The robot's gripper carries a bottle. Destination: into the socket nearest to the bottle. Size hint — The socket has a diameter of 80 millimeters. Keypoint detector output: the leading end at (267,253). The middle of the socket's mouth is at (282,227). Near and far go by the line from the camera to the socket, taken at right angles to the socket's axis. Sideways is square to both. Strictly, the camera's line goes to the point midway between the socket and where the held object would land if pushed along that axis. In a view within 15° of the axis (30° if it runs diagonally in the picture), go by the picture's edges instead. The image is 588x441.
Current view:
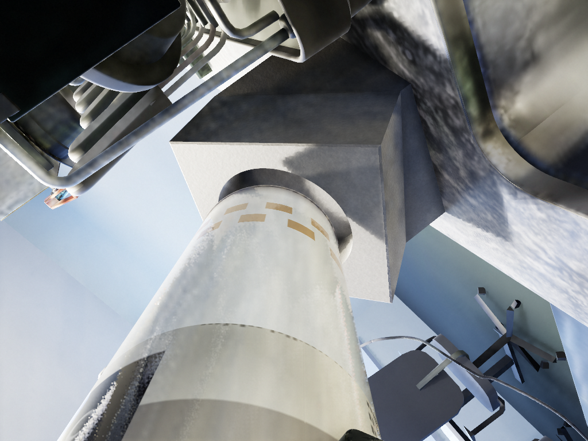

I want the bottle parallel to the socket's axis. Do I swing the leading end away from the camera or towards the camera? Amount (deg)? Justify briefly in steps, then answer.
If it were straight, the bottle would be seen about 53° from end-on
It's seen about 23° from end-on
Its tail end leans 53 - 23 = 30° towards the camera, so its leading end points away from the camera
Answer: towards, 30°
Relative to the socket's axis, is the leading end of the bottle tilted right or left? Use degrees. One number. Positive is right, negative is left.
-7
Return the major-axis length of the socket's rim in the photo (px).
143 px
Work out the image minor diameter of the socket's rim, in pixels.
95 px
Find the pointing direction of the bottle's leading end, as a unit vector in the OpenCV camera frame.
[0.01, -0.31, 0.95]
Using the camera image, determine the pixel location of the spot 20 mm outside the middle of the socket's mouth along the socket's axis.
(269,252)
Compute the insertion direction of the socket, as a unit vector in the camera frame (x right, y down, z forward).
[0.33, -0.65, 0.68]
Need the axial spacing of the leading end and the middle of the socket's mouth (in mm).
21.6 mm
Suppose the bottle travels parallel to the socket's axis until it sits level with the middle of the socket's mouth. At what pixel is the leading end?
(282,226)
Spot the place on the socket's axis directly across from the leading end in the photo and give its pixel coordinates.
(268,254)
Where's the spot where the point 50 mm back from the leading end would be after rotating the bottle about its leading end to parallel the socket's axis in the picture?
(225,332)
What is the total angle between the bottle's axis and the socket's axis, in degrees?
31°
